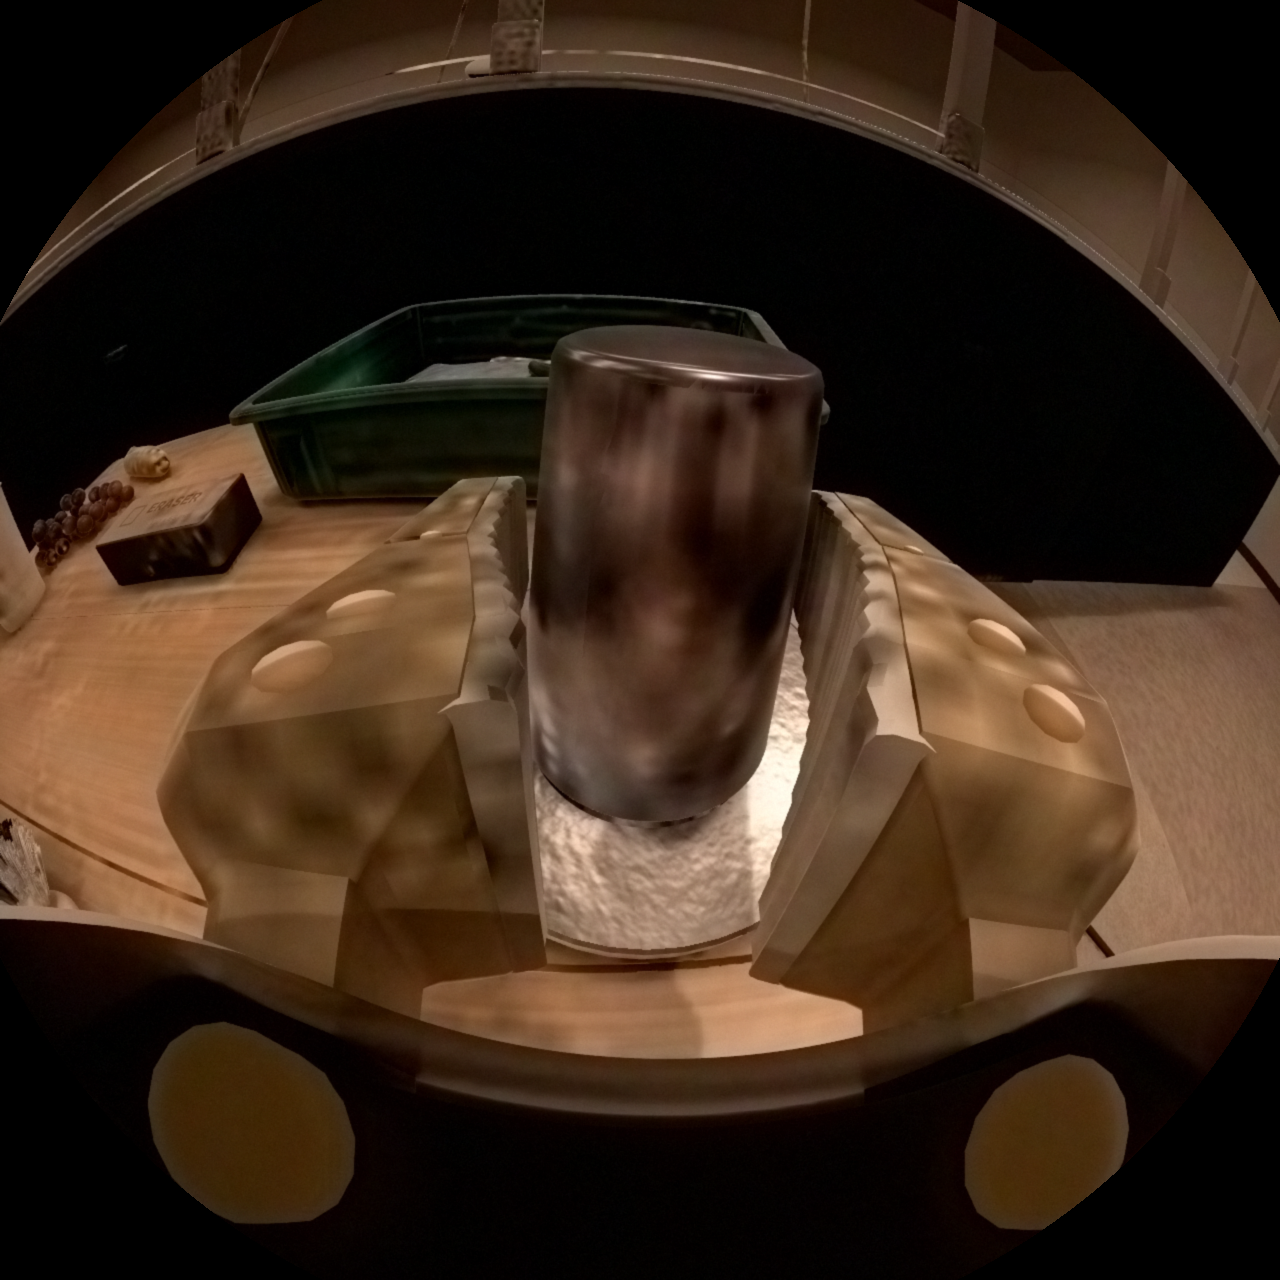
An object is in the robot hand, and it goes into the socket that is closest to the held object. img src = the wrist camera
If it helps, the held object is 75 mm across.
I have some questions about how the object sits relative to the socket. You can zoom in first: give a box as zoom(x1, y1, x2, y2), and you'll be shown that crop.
zoom(170, 260, 960, 1050)
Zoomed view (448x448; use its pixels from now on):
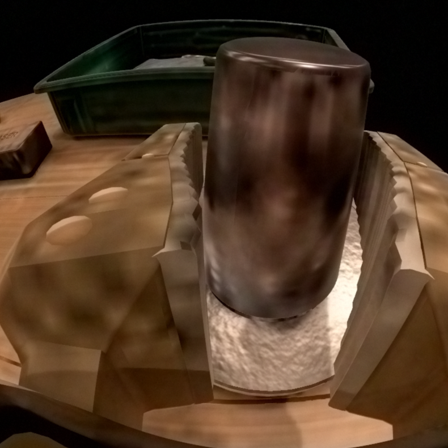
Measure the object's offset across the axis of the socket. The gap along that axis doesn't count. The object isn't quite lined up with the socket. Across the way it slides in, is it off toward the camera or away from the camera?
toward
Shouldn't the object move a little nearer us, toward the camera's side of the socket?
No
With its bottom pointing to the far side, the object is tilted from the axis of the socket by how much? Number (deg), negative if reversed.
-5
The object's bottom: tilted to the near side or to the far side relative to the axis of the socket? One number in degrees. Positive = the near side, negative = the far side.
5
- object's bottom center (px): (270, 255)
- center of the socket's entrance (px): (269, 258)
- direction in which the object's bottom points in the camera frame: [-0.07, 0.72, 0.69]
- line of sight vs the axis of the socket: 32 degrees
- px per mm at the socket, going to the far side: 1.5
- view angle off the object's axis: 38 degrees
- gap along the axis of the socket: 10.3 mm
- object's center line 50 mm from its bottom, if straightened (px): (279, 186)
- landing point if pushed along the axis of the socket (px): (268, 265)
